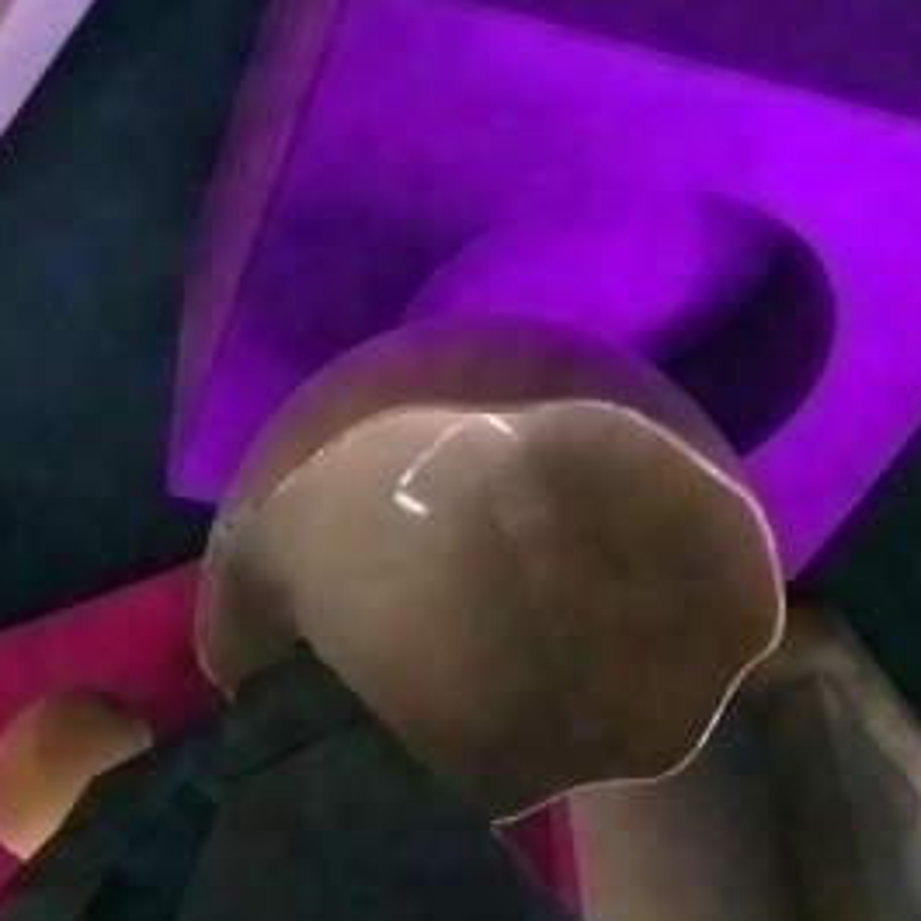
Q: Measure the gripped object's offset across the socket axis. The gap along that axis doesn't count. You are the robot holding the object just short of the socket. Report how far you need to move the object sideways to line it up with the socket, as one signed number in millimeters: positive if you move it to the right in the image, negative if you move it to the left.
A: +14.4 mm
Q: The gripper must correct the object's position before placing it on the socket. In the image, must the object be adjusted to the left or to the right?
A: To the right
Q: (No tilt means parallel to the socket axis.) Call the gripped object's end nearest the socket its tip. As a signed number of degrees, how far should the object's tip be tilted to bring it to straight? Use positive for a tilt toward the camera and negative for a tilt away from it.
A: +14°
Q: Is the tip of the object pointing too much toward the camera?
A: No
